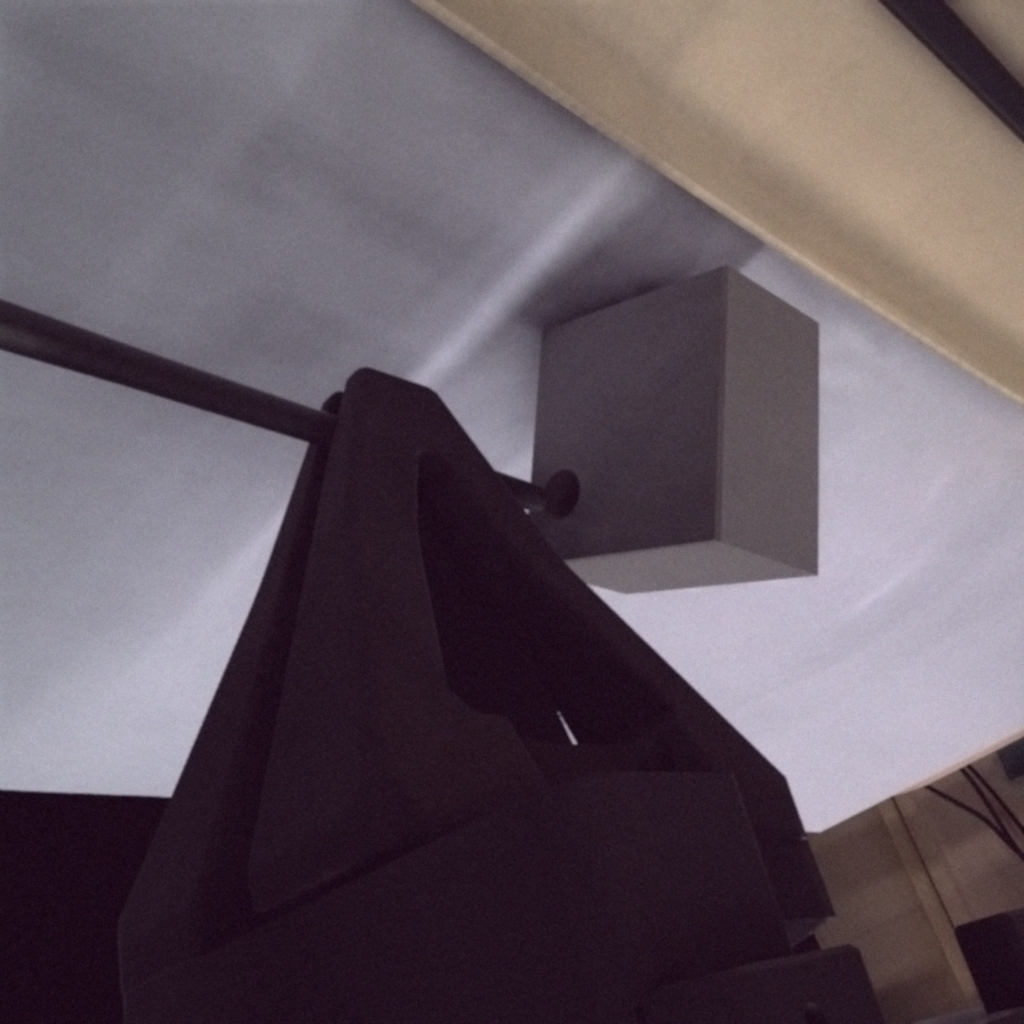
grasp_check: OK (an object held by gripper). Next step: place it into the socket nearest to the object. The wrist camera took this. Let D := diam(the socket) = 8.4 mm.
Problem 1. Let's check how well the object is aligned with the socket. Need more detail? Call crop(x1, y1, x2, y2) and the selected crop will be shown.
crop(490, 460, 610, 580)
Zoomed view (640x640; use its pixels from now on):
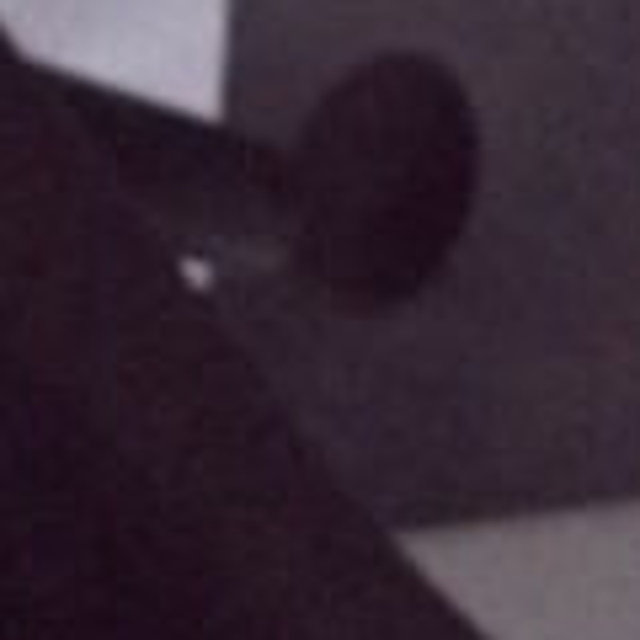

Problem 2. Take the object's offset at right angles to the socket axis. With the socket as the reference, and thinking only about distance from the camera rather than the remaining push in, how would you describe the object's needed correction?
Closer to the camera

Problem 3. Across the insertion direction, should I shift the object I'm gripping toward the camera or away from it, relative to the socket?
I should shift it toward the camera.

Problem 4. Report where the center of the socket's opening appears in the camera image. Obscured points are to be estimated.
(378, 185)

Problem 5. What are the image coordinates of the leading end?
(269, 213)

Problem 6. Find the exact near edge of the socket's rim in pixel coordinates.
(470, 215)

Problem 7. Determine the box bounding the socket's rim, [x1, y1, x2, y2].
[280, 50, 479, 321]

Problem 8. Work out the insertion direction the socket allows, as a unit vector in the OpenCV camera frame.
[0.73, 0.22, 0.65]

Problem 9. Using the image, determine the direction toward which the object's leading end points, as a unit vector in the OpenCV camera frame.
[0.72, 0.22, 0.66]

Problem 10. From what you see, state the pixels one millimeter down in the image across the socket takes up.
32.9

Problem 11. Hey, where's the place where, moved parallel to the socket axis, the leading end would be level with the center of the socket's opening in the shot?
(326, 232)

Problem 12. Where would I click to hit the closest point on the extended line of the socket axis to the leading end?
(321, 166)
